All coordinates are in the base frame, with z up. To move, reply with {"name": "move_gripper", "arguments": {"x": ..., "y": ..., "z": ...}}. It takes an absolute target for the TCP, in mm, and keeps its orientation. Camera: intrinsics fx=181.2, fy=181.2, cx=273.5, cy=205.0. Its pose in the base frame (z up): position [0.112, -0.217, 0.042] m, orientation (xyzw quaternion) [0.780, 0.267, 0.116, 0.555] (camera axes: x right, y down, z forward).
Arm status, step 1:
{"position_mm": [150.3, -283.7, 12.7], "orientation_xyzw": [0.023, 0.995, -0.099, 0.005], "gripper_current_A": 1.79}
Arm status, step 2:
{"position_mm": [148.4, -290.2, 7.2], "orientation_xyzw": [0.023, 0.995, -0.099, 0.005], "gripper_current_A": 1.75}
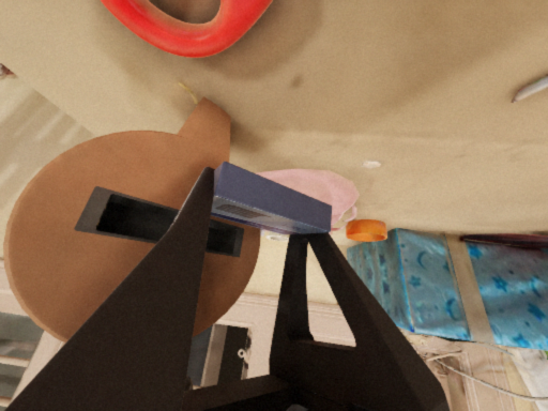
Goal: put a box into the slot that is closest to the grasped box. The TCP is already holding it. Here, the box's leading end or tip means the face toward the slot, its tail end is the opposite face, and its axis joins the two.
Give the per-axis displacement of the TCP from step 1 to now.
[-1.9, -6.5, -5.5]
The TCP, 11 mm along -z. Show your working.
Now at [148.4, -290.2, 7.2]
Move by [0.0, 0.0, -11.0]
x: 148.4 + 0.0 = 148.4
y: -290.2 + 0.0 = -290.2
z: 7.2 - 11.0 = -3.8
=> {"name": "move_gripper", "arguments": {"x": 148.4, "y": -290.2, "z": -3.8}}
